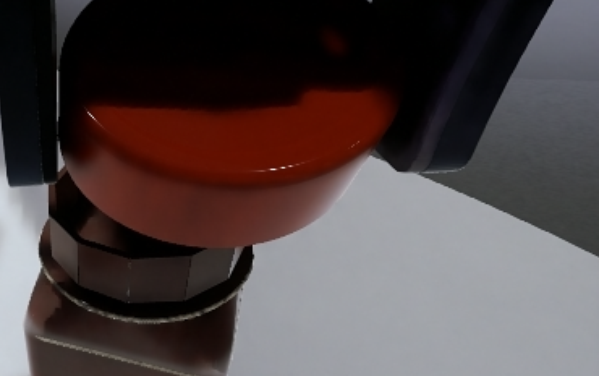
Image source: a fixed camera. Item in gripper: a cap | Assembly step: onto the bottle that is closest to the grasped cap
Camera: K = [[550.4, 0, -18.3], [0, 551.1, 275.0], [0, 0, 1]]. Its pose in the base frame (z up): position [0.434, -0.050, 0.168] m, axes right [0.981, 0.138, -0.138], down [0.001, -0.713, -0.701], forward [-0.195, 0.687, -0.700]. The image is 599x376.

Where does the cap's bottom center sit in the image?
[201, 126]
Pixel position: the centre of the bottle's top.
[145, 190]
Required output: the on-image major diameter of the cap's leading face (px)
301 px
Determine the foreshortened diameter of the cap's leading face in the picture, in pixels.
216 px
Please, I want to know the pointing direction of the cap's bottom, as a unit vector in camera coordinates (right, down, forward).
[0.15, 0.48, 0.87]
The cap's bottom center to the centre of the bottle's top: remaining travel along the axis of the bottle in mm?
18.0 mm
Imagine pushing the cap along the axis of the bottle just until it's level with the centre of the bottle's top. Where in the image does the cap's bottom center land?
[187, 216]
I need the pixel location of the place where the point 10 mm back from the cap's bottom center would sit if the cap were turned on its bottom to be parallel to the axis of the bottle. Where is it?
[211, 64]
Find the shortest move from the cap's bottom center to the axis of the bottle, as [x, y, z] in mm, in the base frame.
[-6.6, 8.0, 0.0]
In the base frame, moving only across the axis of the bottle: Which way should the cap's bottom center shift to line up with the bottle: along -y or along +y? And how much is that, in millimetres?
+y, 8.0 mm
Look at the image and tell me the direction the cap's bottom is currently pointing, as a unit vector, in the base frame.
[-0.03, 0.28, -0.96]
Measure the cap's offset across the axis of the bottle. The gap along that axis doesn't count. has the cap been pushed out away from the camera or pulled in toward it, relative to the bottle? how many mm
pulled in toward the camera, 6.9 mm
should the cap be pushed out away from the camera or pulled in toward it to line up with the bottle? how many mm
pushed out away from the camera, 6.9 mm
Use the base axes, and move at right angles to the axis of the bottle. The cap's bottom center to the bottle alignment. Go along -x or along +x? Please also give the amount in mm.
-x, 6.6 mm
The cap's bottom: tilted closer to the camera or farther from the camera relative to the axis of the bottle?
farther
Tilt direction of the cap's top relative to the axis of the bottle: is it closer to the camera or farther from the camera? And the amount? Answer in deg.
closer, 16°
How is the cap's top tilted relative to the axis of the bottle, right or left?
right
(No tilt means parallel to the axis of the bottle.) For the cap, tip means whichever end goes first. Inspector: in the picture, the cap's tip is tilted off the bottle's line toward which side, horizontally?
Left
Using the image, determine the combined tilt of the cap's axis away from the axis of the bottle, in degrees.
16°
